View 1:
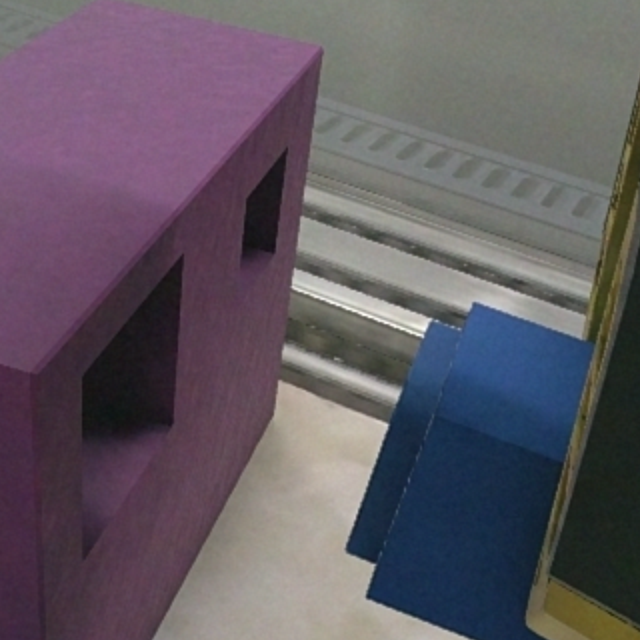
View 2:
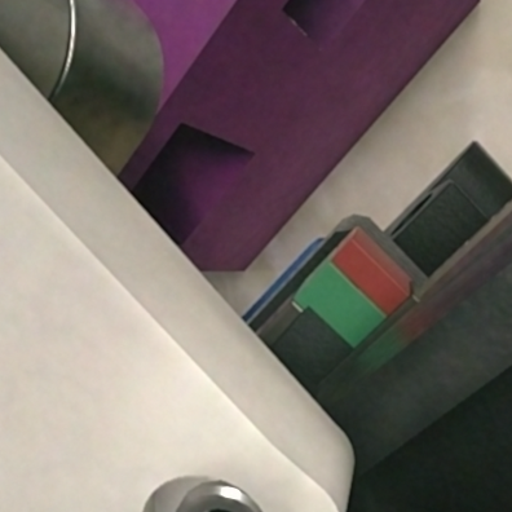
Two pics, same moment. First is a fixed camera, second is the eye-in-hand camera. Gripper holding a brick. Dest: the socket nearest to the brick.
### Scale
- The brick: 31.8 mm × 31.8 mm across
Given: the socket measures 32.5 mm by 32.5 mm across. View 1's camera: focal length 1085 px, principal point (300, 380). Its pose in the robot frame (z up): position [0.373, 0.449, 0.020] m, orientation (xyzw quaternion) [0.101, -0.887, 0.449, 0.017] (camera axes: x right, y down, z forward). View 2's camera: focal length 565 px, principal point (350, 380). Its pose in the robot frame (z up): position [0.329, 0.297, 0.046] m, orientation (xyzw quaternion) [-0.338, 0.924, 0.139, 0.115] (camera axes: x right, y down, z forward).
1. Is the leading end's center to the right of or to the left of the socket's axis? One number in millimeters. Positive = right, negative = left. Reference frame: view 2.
+5.9
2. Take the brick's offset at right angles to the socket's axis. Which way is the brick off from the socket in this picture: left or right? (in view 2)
right
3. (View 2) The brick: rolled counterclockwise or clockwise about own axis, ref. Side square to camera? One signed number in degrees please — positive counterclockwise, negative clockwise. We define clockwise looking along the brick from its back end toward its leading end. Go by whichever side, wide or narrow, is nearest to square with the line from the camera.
+14
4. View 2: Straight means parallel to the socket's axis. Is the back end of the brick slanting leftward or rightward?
It slants rightward.
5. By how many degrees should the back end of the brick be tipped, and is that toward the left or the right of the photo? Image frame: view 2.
2°, toward the left.
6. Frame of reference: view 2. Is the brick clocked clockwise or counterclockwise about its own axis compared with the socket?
clockwise
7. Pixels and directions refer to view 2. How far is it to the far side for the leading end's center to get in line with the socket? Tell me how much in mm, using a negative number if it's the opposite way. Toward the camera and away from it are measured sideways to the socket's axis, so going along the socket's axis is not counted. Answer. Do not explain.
+4.2
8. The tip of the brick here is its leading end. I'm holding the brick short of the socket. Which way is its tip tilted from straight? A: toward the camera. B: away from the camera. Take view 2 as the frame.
A
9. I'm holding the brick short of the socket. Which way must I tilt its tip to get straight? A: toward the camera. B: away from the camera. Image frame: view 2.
B
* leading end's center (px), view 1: (387, 433)
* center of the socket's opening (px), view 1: (134, 404)
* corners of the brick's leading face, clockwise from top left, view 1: (433, 310), (382, 453), (339, 562), (394, 407)
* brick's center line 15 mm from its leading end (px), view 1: (490, 471)
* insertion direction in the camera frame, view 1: [-0.95, -0.27, 0.17]
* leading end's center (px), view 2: (292, 280)
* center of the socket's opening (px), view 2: (181, 193)
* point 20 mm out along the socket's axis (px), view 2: (235, 254)
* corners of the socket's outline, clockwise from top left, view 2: (181, 122), (256, 153), (182, 244), (96, 238)
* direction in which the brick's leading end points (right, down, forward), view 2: [-0.68, -0.73, -0.02]
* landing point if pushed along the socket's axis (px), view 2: (194, 169)
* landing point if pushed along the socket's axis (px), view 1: (154, 366)
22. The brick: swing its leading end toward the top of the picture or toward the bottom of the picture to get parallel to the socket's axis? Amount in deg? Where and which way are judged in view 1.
4° down
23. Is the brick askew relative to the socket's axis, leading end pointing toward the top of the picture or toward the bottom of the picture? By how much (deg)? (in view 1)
4° up
